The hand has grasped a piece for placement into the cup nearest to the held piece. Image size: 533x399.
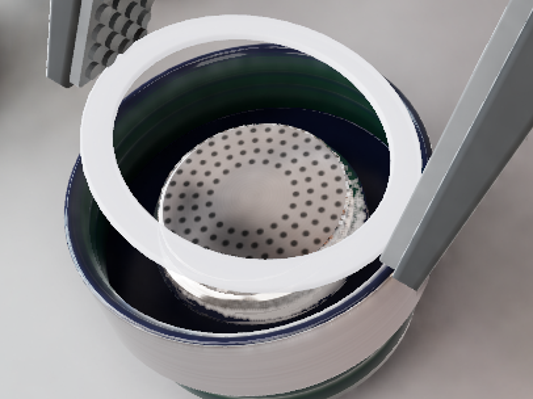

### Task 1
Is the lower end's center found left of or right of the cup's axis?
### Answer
Right

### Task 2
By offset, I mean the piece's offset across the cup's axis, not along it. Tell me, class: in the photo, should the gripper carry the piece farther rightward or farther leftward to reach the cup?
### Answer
It should carry it farther leftward.

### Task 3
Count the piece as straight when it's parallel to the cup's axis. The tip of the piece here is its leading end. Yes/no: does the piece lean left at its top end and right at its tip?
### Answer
no

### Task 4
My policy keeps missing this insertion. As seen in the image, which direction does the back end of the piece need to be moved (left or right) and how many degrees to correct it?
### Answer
Left, 17 degrees

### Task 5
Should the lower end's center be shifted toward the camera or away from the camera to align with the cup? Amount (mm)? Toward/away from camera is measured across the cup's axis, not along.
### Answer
Away, 1.8 mm

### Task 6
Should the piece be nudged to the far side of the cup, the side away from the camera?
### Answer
Yes

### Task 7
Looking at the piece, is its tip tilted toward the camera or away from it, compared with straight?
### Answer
away

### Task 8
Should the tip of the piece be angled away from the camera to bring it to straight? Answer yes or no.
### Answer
no

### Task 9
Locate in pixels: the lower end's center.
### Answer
(254, 142)

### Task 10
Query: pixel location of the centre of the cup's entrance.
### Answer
(245, 174)

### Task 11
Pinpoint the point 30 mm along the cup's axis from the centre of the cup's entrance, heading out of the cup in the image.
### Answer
(211, 59)

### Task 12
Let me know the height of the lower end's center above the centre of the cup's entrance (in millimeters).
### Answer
9.9 mm

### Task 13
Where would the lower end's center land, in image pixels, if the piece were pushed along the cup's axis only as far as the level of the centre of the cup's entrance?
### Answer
(263, 177)

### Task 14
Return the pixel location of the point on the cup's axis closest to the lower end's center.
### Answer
(235, 139)
